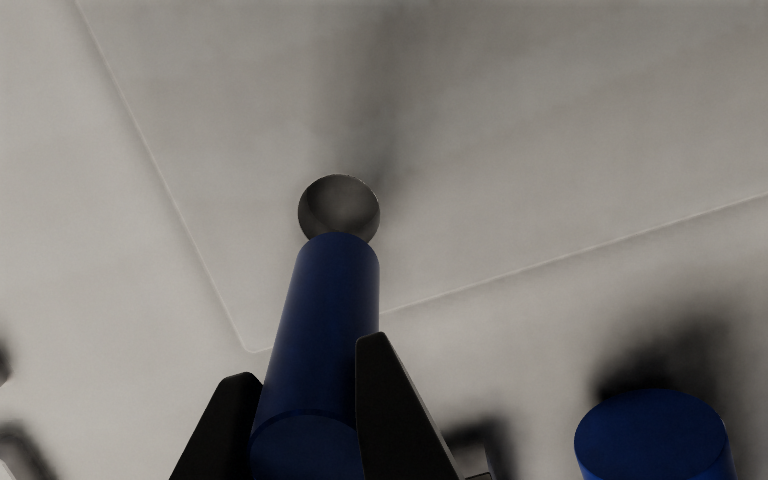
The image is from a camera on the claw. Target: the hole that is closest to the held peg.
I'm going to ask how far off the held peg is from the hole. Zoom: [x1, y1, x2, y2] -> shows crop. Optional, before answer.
[180, 40, 620, 480]
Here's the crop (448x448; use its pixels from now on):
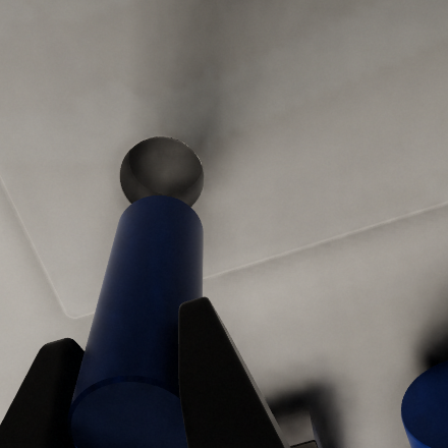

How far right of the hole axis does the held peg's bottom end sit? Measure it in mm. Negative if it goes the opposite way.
2

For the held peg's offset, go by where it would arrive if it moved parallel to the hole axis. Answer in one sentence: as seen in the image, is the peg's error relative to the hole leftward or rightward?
Its error is rightward.

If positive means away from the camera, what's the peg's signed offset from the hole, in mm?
+6 mm

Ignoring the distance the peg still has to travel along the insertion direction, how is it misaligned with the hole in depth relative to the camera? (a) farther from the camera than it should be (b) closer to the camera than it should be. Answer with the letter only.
a

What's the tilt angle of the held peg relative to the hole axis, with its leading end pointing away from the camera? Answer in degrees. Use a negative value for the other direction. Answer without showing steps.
-5.6

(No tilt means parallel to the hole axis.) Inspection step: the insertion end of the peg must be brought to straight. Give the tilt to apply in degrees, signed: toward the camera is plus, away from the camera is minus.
-5.6°

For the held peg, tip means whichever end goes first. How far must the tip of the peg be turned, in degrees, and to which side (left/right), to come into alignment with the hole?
2.1 degrees, right

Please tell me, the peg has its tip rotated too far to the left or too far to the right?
Too far to the left.
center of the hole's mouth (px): (162, 177)
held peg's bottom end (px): (160, 232)
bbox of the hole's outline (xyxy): [120, 137, 203, 216]
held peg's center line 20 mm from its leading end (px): (152, 292)
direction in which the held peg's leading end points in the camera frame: [0.00, -0.44, 0.90]
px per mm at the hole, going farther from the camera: 4.7
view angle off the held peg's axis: 29.0°
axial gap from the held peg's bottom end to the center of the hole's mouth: 12 mm
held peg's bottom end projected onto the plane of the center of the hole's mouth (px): (165, 209)
